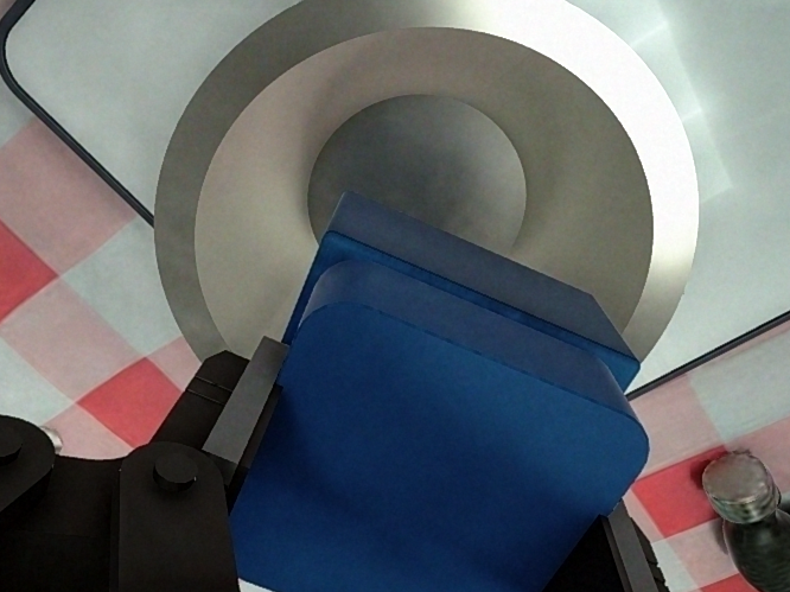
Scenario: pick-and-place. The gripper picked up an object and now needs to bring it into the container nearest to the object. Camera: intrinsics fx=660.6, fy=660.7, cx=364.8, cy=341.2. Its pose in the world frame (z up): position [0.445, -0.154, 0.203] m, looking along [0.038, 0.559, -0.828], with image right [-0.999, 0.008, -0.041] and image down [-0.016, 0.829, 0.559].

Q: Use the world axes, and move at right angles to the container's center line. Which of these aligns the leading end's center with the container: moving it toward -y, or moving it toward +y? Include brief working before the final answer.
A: Move to the right ≈ 1.8 mm, along [-1.00, -0.08, 0.00]
Move away from the viewer ≈ -14.6 mm, along [-0.08, 1.00, 0.00]
y: 1.8 × -0.08 + -14.6 × 1.0 = -14.7 mm
Answer: -y
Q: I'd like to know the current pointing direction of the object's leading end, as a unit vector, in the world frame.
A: [-0.03, 0.17, -0.99]
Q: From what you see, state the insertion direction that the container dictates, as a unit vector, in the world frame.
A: [0.00, 0.00, -1.00]
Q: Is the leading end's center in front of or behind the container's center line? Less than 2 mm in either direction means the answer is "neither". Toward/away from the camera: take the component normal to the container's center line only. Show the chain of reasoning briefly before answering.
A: Leading end at (416, 355), container at (419, 272)
Gap along the axis ≈ 16.1 mm
Pushed straight in, it lands at (414, 321)
Its miss has a component of 48.1 px away from the viewer
Scale that way ≈ 3.29 px/mm
Offset = 48.1 / 3.29 = 14.6 mm
Answer: Behind
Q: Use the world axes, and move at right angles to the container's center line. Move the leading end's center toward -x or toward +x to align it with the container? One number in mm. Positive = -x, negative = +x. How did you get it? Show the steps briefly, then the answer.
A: Move to the right ≈ 1.8 mm, along [-1.00, -0.08, 0.00]
Move away from the viewer ≈ -14.6 mm, along [-0.08, 1.00, 0.00]
x: 1.8 × -1.0 + -14.6 × -0.08 = -0.6 mm
Answer: 0.6
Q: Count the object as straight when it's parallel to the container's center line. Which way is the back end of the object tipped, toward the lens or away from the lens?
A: Toward the lens
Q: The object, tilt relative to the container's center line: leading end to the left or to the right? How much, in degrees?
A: Right, 1°
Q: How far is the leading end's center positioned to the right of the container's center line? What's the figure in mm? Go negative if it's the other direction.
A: -1.8
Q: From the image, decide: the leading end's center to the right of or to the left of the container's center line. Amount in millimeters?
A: Left, 1.8 mm
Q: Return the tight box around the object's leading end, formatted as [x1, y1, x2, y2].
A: [256, 186, 596, 494]
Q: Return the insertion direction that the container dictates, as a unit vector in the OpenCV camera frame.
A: [0.04, -0.56, 0.83]
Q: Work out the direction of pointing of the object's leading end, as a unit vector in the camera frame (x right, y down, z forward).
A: [0.07, -0.41, 0.91]
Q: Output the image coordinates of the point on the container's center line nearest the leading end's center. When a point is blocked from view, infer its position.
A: (421, 304)
